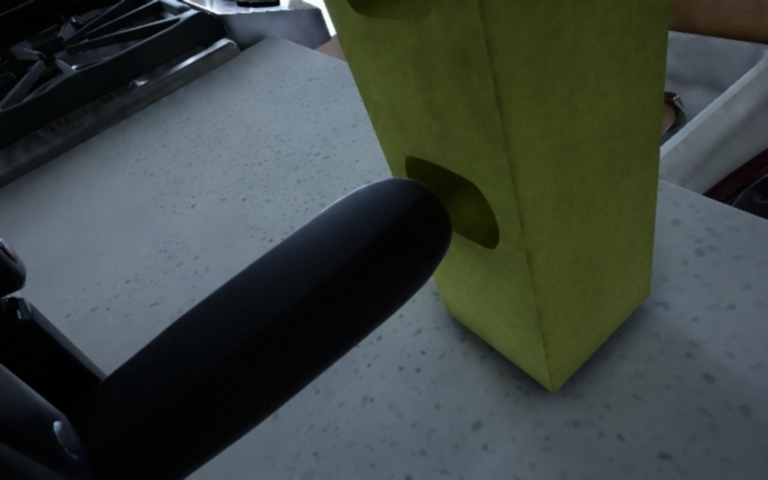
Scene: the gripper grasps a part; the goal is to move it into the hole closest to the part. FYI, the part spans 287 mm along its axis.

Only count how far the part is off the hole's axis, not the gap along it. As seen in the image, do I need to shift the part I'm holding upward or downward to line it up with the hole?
downward
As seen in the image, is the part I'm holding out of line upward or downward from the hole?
upward
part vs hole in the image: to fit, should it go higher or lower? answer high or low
low
